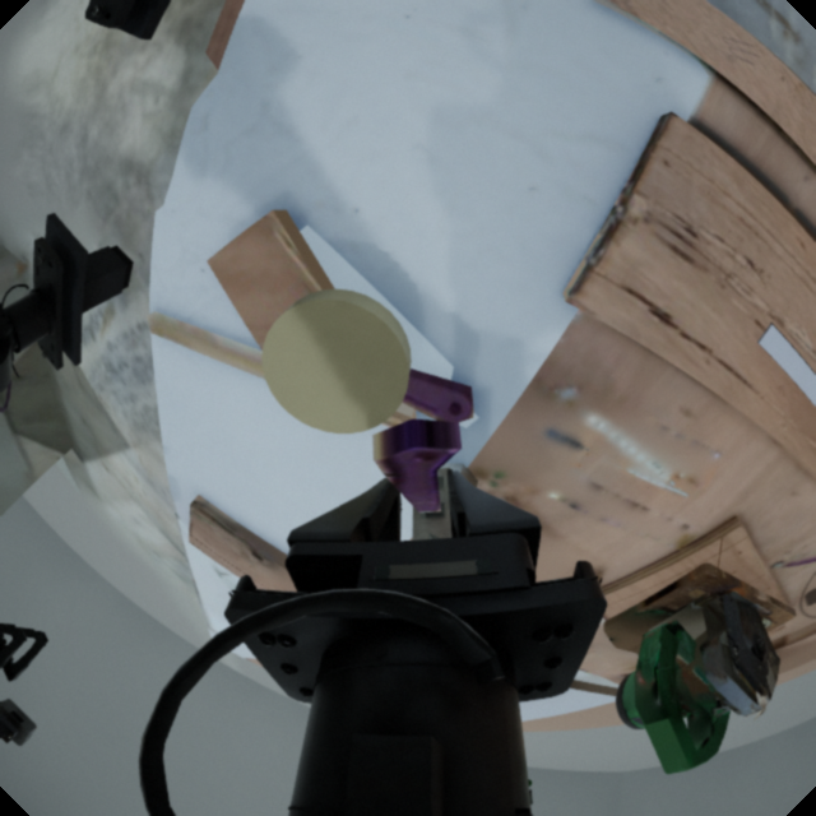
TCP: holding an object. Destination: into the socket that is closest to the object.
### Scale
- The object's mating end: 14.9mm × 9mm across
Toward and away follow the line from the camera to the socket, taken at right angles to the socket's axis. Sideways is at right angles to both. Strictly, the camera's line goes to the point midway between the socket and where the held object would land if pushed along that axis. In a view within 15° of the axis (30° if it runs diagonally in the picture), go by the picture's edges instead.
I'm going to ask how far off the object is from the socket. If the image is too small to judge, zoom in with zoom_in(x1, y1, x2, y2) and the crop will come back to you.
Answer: zoom_in(360, 420, 490, 550)
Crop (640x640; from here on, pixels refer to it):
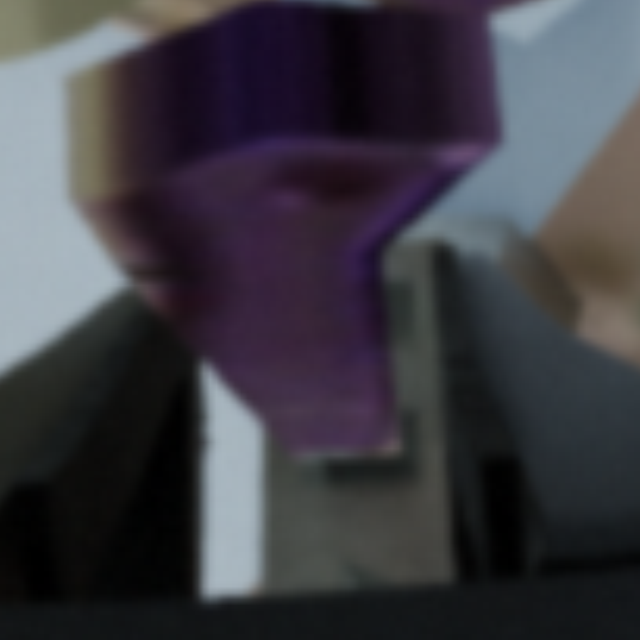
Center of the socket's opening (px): x=359, y=448
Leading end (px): x=345, y=423
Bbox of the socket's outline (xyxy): [300, 409, 419, 487]
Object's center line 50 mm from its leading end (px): x=310, y=344
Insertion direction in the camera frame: [0.21, 0.58, 0.79]
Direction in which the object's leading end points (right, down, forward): [0.13, 0.41, 0.90]
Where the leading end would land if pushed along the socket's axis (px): x=353, y=439
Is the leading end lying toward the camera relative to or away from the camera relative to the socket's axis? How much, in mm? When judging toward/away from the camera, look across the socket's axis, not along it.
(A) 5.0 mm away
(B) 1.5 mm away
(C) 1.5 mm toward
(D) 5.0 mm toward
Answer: B
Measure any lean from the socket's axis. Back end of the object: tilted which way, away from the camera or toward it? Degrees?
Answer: Toward the camera, 13°
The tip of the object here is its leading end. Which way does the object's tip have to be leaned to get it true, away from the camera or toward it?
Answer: Toward
